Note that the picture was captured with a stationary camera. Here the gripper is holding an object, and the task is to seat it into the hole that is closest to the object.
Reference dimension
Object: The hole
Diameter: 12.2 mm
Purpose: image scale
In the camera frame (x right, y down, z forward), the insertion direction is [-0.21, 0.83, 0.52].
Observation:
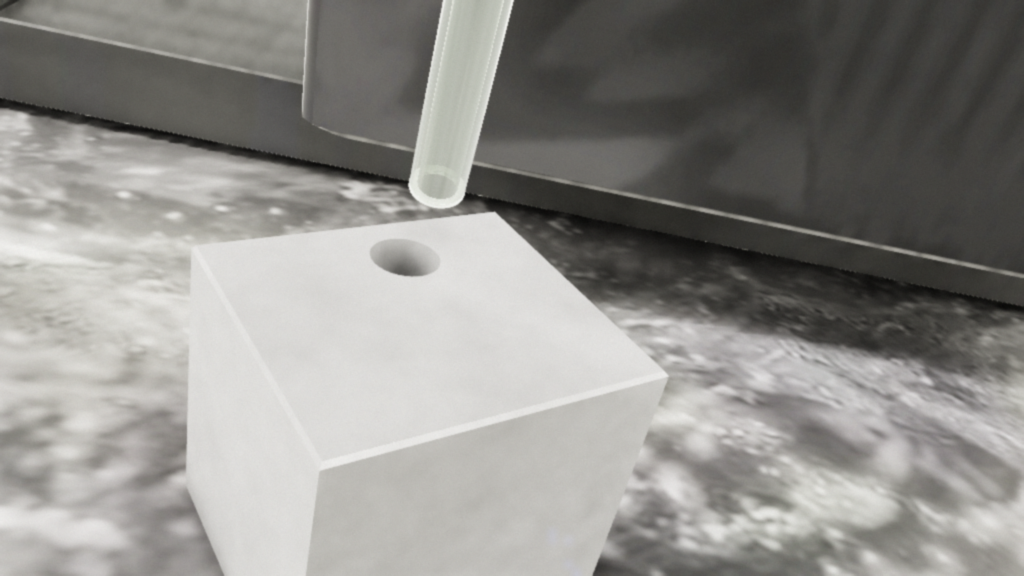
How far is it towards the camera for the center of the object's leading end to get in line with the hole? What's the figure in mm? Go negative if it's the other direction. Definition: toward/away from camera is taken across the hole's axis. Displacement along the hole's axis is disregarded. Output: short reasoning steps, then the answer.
Leading end at (436, 188), hole at (405, 257)
Gap along the axis ≈ 10.6 mm
Pushed straight in, it lands at (427, 240)
Its miss has a component of 19.9 px away from the camera
Scale that way ≈ 2.86 px/mm
Offset = 19.9 / 2.86 = 7.0 mm
Answer: 7.0
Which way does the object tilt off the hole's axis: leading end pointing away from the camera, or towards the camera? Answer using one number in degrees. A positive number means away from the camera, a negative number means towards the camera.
17
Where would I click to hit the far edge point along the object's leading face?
(440, 169)
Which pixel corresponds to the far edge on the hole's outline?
(408, 239)
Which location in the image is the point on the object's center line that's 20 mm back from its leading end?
(457, 96)
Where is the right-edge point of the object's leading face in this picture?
(464, 193)
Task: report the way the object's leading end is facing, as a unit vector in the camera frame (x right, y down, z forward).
[-0.22, 0.63, 0.74]
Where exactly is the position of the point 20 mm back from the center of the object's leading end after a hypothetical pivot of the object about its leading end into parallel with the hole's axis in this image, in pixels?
(457, 77)
